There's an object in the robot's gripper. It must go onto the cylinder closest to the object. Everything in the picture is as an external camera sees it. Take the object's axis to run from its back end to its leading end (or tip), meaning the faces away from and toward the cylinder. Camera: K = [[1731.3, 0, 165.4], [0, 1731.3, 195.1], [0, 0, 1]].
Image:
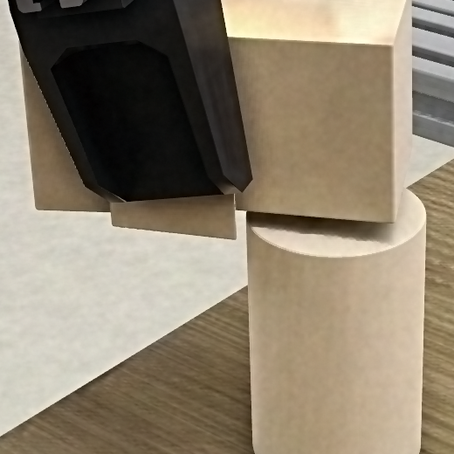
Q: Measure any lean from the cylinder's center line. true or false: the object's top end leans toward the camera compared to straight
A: false

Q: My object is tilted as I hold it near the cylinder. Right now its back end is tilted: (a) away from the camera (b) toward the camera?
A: a

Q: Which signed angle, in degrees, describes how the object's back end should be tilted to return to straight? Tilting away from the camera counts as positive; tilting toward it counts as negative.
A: -4°

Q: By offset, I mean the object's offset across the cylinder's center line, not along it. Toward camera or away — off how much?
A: 7.7 mm away from the camera.

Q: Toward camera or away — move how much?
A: 7.7 mm toward the camera.

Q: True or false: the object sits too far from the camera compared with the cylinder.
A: True

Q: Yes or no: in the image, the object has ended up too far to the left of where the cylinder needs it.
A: Yes

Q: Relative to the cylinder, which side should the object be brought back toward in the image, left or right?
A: Right
